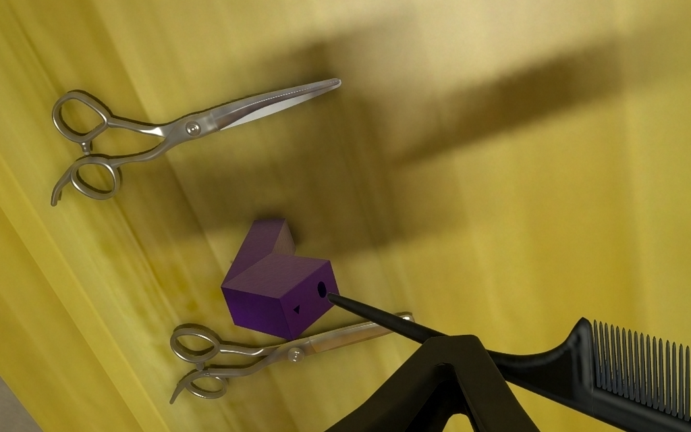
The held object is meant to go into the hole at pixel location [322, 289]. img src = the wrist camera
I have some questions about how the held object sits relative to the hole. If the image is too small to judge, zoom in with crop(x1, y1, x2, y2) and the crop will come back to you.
crop(210, 190, 450, 430)
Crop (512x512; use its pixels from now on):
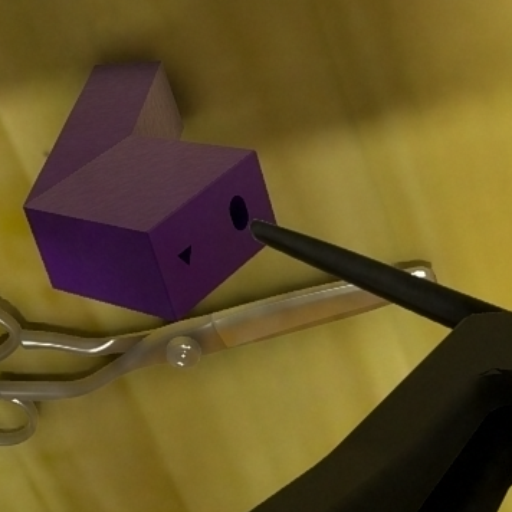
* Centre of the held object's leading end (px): (252, 228)
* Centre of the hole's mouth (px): (239, 213)
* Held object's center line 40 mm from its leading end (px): (419, 295)
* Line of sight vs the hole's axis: 48 deg
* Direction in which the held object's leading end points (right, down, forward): [-0.65, -0.14, 0.75]
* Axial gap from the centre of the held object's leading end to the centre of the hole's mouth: 19.7 mm
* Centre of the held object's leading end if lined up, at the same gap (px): (316, 226)

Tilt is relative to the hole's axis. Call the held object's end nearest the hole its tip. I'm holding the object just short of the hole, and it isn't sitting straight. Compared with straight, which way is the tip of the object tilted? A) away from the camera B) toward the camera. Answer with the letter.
A

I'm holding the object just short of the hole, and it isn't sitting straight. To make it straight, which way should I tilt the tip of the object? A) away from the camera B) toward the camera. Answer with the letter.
B

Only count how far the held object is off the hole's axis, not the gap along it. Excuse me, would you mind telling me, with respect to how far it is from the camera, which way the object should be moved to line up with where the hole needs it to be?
Farther from the camera

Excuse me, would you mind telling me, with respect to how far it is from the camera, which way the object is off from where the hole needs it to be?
Too near the camera

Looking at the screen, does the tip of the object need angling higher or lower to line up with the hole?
Lower

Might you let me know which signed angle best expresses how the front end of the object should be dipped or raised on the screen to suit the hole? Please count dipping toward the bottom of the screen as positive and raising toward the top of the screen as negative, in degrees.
+7°
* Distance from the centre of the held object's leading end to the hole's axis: 17.8 mm
